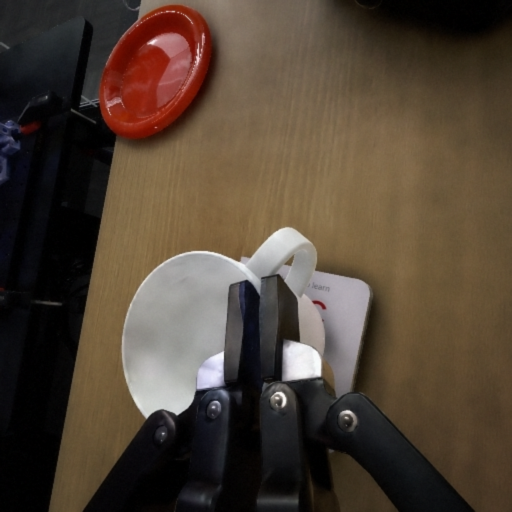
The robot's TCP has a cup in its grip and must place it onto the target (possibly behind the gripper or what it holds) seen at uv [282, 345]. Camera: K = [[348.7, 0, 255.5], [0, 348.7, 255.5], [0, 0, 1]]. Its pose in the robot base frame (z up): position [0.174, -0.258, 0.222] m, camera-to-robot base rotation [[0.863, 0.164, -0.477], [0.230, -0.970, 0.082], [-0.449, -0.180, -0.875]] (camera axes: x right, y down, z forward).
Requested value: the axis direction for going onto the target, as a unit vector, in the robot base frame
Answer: [0.00, 0.00, -1.00]

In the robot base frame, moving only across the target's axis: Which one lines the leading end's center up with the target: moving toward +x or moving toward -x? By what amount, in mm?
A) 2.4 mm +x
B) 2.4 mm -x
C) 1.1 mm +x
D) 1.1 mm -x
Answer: A
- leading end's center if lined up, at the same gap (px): [275, 346]
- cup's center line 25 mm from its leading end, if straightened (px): [255, 336]

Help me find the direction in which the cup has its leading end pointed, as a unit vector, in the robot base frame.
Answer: [-0.02, 0.00, -1.00]

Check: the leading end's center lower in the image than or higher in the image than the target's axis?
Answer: higher

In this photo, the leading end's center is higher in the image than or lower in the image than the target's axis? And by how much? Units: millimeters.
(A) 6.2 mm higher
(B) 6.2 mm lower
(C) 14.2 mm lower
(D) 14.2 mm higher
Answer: A
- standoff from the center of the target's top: 11.6 mm
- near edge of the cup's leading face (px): [325, 331]

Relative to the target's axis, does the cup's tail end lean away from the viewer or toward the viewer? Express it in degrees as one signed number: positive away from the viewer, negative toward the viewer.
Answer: -1
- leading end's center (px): [274, 335]

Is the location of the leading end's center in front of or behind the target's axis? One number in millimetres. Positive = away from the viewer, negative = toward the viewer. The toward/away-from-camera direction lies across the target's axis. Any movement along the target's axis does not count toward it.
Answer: 0.3
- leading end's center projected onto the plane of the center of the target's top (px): [281, 335]
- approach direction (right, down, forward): [0.45, 0.18, 0.87]

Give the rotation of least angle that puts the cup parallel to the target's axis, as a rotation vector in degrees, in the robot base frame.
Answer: [0, -1, 0]
